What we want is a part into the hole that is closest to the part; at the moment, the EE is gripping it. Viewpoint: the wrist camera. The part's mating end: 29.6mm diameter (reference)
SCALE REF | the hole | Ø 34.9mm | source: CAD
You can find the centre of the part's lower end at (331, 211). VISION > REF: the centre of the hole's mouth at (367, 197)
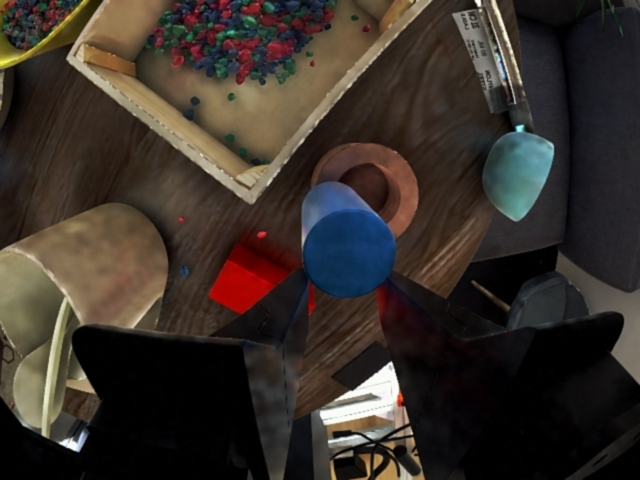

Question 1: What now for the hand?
Move the part 18.6 mm right and 6.0 mm up in the image. Then guide it straight in.
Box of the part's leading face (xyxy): [301, 181, 361, 239]
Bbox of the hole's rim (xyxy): [333, 163, 400, 230]
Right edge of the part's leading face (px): (361, 210)
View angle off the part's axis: 14 degrees
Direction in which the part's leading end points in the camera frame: [-0.06, -0.32, 0.95]
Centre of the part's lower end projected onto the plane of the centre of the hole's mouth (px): (331, 209)
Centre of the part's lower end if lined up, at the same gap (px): (369, 198)
